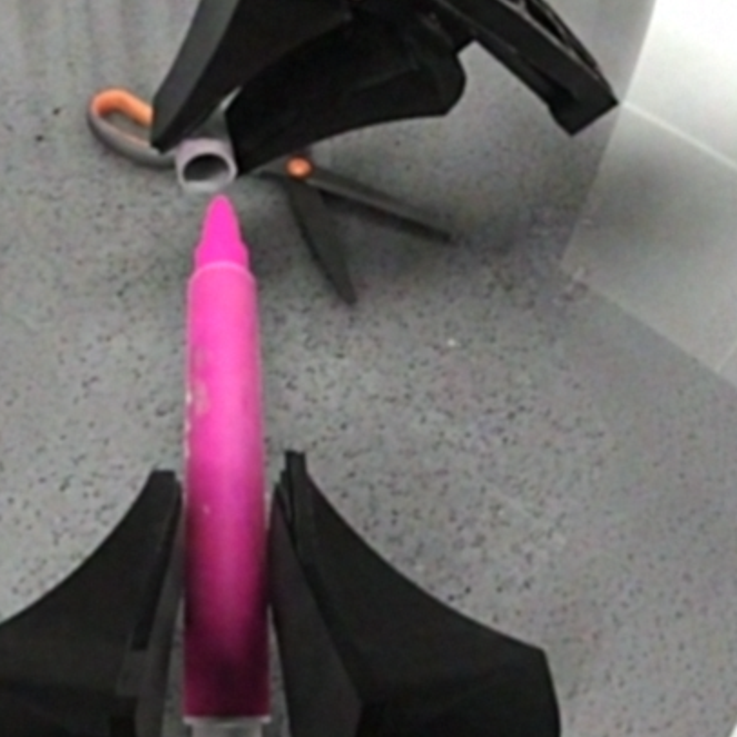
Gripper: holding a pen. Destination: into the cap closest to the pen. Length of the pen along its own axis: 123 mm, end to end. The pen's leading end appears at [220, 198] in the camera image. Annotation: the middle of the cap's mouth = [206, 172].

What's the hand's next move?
Tilt the pen's rear end 7 deg to the right and 5 deg nearer to the camera, pivoting on its leading end. Shift the pen 2 mm to the left. Then slide it straight in.
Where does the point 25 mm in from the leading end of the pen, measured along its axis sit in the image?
[222, 281]
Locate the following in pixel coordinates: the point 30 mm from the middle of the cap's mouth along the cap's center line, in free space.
[222, 257]
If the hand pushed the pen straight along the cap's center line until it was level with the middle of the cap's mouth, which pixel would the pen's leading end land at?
[214, 171]
